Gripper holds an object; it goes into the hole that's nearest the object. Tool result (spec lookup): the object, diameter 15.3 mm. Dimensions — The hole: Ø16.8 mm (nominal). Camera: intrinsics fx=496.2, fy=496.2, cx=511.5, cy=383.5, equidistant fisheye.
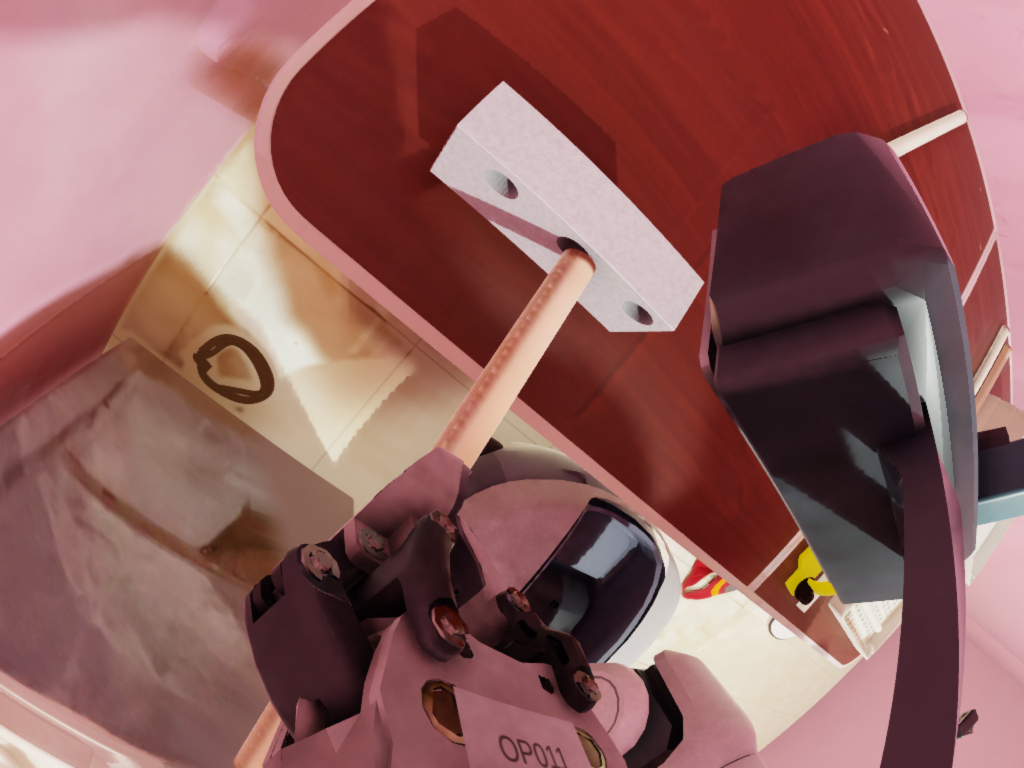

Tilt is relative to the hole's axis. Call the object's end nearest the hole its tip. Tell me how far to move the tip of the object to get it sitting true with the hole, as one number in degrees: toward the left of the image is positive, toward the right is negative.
-2.8°
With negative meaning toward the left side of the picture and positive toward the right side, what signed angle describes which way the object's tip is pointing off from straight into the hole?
-2.8°
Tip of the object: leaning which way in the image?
Left
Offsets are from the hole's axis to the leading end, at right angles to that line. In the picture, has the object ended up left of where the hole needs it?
No
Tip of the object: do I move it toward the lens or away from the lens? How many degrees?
Toward the lens, 10.1°
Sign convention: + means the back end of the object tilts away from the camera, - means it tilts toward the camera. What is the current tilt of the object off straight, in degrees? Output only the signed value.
-10.1
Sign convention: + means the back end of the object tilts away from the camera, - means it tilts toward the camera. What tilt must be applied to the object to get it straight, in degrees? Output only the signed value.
+10.1
